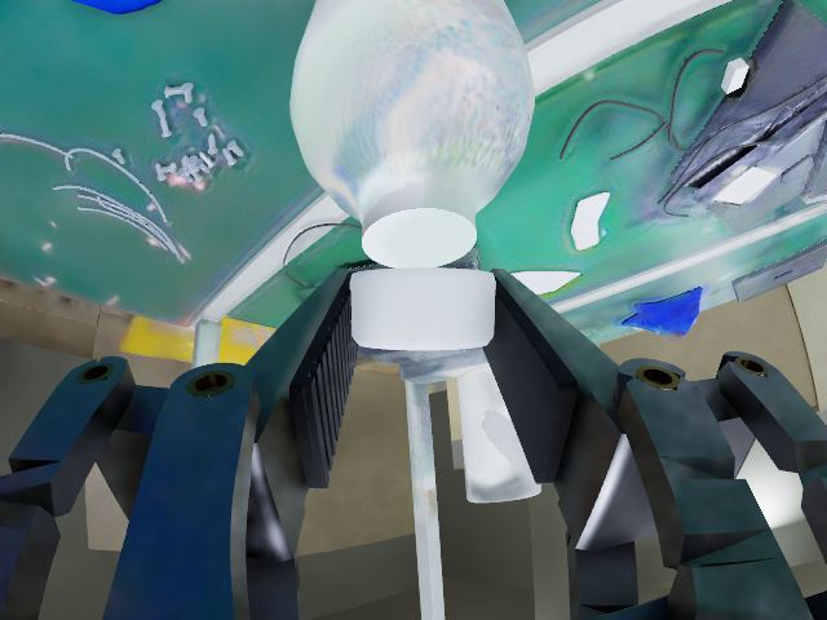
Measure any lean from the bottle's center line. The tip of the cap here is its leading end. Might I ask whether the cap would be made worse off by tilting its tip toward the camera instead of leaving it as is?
Yes

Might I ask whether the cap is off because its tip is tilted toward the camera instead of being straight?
Yes

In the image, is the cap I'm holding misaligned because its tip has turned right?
Yes

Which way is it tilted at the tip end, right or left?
right

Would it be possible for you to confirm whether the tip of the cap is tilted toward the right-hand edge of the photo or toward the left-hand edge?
It is tilted toward the right-hand edge.
